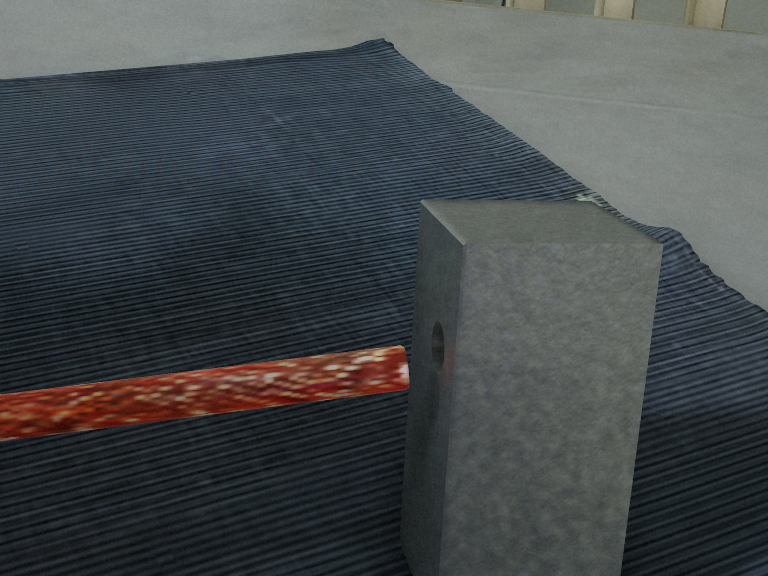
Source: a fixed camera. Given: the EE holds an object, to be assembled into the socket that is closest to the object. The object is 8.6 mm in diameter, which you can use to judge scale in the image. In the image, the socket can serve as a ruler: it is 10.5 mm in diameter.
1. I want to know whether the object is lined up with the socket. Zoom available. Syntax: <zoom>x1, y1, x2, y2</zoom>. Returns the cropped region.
<zoom>240, 290, 470, 520</zoom>
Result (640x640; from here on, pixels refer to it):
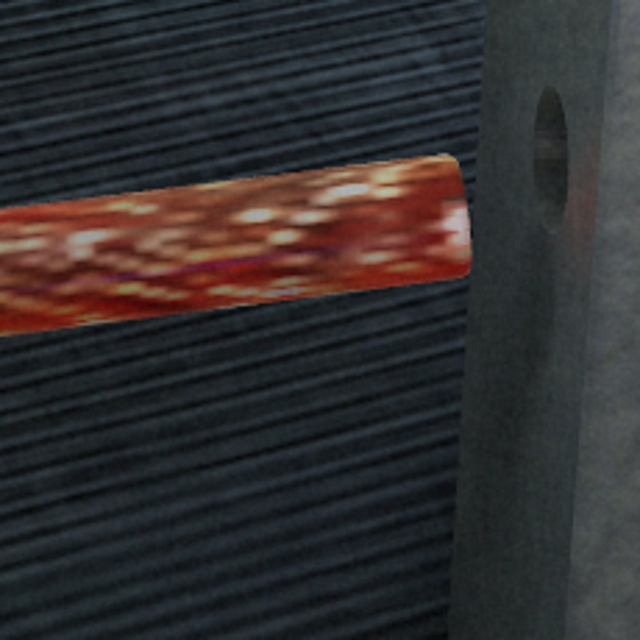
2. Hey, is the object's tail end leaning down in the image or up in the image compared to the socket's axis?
Down
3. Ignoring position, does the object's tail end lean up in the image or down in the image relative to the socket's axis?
Down
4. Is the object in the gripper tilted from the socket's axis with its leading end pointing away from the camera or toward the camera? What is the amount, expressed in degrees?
Toward, 5°
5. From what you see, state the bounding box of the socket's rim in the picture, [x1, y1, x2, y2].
[533, 85, 568, 234]
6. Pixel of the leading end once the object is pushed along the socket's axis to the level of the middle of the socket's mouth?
[559, 213]
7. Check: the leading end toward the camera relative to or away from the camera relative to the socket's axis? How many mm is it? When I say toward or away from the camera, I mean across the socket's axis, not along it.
Toward, 2.4 mm
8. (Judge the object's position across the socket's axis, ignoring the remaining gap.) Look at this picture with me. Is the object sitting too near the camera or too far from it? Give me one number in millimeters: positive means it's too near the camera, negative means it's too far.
+2.4 mm
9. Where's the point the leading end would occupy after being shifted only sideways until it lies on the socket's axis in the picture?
[453, 161]
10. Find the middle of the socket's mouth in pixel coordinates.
[550, 159]
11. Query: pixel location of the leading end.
[461, 215]
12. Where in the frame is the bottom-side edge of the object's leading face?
[469, 277]
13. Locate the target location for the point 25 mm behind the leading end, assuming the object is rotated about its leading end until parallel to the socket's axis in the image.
[99, 222]
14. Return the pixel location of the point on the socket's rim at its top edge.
[549, 85]
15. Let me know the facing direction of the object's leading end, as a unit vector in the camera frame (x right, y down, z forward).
[0.99, -0.12, 0.10]
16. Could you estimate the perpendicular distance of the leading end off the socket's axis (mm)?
4.4 mm
